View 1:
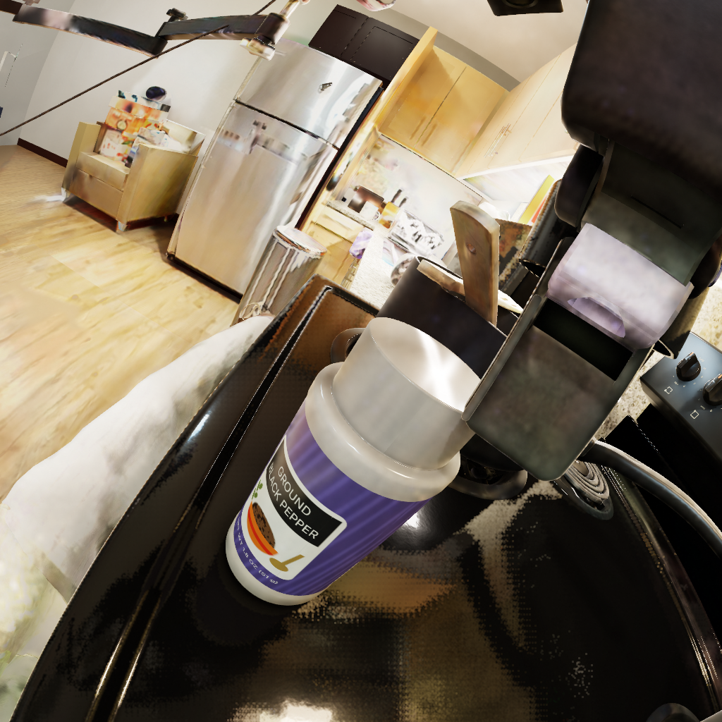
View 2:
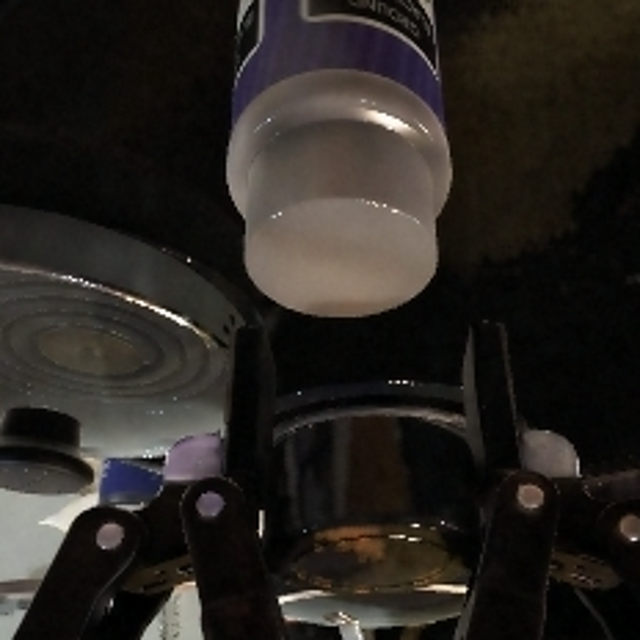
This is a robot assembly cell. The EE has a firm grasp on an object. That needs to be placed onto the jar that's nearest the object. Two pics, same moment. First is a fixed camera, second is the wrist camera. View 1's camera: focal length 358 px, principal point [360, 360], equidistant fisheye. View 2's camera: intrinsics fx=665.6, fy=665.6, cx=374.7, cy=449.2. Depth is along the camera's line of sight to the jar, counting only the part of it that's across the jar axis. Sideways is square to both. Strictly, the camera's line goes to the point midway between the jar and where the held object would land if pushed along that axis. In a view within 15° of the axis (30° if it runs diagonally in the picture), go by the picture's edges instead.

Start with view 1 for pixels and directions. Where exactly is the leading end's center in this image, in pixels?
[597, 307]
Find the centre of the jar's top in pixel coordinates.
[434, 362]
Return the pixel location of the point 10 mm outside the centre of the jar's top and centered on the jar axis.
[458, 331]
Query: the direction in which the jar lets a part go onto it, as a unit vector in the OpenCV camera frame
[-0.50, 0.76, 0.41]
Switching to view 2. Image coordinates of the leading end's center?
[369, 468]
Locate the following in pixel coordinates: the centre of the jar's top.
[341, 266]
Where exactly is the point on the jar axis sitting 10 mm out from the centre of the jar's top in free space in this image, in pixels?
[342, 309]
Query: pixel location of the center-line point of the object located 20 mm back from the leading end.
[373, 557]
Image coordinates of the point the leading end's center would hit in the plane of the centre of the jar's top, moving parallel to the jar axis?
[364, 326]
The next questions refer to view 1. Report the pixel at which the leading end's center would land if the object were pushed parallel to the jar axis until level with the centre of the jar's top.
[506, 419]
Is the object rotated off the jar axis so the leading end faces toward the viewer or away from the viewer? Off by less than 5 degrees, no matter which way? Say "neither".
neither
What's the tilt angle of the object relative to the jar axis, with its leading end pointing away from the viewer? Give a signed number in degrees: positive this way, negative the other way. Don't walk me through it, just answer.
-1
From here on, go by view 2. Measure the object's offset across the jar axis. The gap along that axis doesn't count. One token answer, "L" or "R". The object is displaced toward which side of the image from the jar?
R
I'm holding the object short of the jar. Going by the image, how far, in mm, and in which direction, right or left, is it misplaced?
4.8 mm, right
